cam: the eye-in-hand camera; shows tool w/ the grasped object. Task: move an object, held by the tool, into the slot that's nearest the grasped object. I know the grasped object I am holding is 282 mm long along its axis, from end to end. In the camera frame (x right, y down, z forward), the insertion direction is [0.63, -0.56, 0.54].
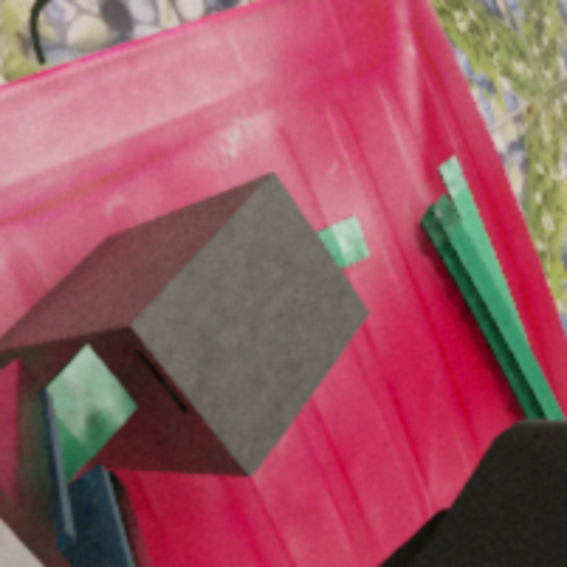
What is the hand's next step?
Swing the object's back end 4 degrees farther from the camera, pivoting on its leading end. Move the object 7.8 mm right and 2.5 mm farther from the camera. Then guide it straight in.
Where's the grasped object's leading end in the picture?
[111, 376]
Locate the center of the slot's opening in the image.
[162, 381]
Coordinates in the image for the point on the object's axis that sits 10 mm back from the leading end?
[79, 412]
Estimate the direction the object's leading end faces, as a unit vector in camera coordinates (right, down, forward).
[0.59, -0.54, 0.60]
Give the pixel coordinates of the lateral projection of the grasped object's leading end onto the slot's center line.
[139, 408]
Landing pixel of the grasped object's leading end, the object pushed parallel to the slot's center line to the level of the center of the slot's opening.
[136, 350]
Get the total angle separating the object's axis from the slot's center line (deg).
4 degrees
